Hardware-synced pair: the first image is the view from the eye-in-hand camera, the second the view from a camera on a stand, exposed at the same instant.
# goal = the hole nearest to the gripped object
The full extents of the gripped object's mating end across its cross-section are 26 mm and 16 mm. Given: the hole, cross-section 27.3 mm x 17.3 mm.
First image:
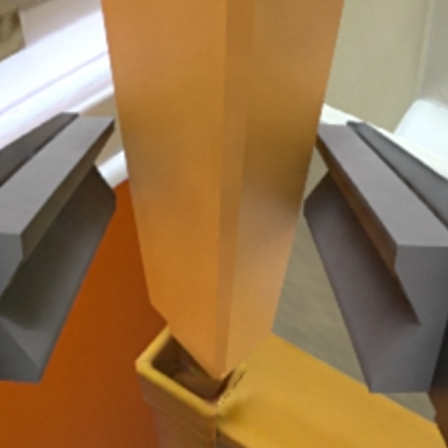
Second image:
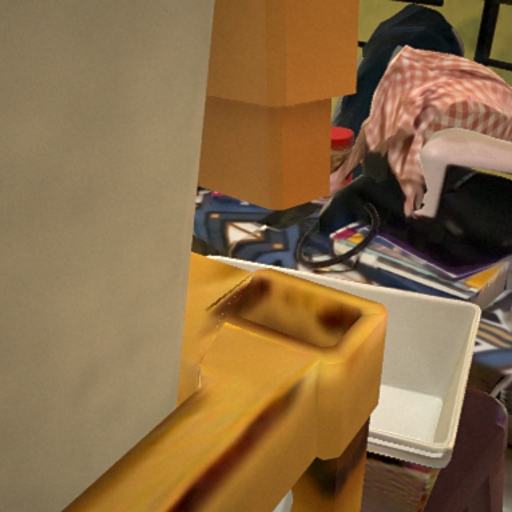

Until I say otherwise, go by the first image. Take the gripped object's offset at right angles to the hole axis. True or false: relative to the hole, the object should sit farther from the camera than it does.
True
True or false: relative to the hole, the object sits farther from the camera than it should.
False
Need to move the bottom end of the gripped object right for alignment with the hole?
no
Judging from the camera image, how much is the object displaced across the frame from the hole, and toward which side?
6.8 mm toward the right
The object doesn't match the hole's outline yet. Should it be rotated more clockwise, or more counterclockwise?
It should be rotated more counterclockwise.
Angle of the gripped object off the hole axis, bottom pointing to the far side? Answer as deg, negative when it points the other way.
7
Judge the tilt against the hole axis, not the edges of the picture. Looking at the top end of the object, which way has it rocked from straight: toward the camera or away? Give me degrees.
Toward the camera, 7°
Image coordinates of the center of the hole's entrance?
(190, 367)
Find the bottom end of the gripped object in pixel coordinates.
(209, 339)
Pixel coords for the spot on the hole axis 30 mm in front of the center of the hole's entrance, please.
(188, 325)
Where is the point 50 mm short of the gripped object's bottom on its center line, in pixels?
(210, 262)
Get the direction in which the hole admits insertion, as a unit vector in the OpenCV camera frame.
[0.00, 0.63, 0.77]
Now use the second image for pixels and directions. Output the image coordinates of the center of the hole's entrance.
(296, 311)
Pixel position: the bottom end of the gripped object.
(262, 188)
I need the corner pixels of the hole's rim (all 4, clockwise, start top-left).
(225, 311), (267, 278), (367, 311), (330, 351)
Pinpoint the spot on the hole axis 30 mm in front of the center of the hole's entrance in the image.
(297, 188)
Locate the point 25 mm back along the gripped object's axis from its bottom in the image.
(258, 59)
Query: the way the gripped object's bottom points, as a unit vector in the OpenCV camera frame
[0.01, 0.88, 0.47]
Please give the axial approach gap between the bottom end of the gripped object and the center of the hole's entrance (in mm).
28.3 mm
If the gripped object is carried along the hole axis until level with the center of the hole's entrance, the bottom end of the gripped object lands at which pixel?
(265, 302)
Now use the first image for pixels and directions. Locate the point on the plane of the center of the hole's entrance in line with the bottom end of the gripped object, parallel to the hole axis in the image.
(209, 377)
